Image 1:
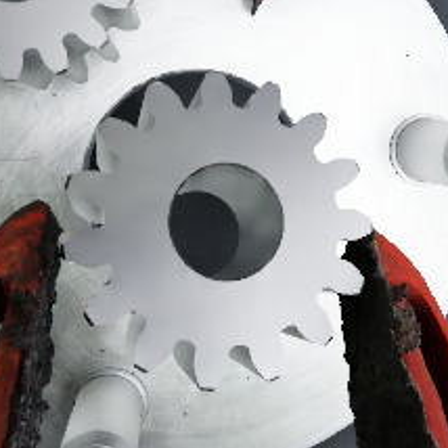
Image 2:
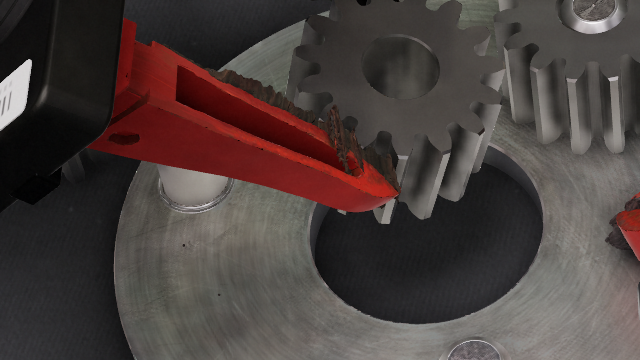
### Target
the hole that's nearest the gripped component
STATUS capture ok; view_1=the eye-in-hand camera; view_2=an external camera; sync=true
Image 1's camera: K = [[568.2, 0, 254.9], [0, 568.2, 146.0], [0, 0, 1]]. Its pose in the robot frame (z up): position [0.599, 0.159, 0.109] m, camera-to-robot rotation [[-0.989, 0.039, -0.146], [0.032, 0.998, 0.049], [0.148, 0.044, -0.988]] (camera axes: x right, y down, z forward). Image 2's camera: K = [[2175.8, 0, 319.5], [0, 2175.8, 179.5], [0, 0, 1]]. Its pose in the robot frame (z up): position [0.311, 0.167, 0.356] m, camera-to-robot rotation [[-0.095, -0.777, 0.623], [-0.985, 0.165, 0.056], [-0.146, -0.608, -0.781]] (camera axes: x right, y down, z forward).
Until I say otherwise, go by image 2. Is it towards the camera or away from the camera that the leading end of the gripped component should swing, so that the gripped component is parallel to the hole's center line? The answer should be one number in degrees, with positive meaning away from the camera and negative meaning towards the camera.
-7.8

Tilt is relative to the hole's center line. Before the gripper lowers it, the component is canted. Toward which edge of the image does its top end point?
Right

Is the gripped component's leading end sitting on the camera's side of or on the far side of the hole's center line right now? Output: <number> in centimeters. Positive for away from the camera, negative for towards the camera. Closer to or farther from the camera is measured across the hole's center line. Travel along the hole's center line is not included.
0.22

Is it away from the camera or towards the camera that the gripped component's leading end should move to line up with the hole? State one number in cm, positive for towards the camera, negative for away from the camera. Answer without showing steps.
0.22
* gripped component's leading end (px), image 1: [197, 234]
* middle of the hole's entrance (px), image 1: [199, 183]
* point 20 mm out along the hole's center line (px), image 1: [204, 194]
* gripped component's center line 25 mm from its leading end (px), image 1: [227, 220]
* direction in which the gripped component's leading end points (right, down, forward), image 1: [-0.26, 0.22, 0.94]
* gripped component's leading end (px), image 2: [381, 136]
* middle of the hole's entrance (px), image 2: [425, 224]
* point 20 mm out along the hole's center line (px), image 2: [415, 167]
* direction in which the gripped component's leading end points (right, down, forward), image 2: [-0.12, 0.53, 0.84]
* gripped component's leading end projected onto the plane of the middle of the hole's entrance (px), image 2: [398, 221]
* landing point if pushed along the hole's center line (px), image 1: [191, 208]

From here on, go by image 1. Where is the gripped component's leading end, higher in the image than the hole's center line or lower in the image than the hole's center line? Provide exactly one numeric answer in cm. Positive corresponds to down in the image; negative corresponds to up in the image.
0.57
